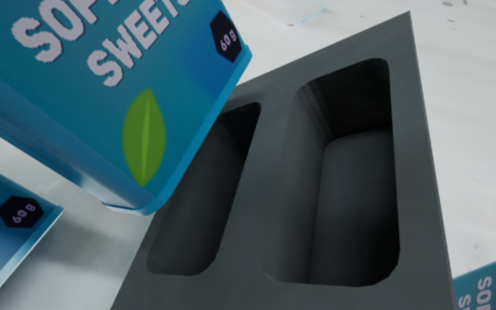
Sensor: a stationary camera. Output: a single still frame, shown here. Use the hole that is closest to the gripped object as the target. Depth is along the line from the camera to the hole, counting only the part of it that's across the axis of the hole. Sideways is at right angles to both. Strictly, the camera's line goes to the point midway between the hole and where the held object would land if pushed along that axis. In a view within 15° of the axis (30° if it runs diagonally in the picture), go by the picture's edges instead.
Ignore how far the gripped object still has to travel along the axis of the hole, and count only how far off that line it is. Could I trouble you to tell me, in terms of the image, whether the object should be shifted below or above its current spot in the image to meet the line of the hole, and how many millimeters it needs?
Below, 9.0 mm
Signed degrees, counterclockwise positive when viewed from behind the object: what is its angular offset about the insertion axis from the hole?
-10
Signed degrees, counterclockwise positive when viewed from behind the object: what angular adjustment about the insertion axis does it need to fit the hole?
+10
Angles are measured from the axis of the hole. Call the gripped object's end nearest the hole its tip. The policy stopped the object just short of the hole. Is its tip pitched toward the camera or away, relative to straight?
Its tip is pitched away from the camera.
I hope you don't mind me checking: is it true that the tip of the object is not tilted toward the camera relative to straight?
Yes
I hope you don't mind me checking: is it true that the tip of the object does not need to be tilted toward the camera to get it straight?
No
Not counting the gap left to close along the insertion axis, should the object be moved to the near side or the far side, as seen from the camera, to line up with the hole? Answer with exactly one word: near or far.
near
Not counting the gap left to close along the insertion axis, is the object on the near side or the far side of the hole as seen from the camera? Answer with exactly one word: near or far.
far
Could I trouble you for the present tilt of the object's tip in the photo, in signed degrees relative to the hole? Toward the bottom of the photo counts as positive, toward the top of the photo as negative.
+2°
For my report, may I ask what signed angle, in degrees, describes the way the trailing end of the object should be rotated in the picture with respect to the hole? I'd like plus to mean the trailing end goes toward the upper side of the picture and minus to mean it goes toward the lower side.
-2°
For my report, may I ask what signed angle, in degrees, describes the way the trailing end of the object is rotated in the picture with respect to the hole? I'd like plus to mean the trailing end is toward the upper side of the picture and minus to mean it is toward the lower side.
+2°
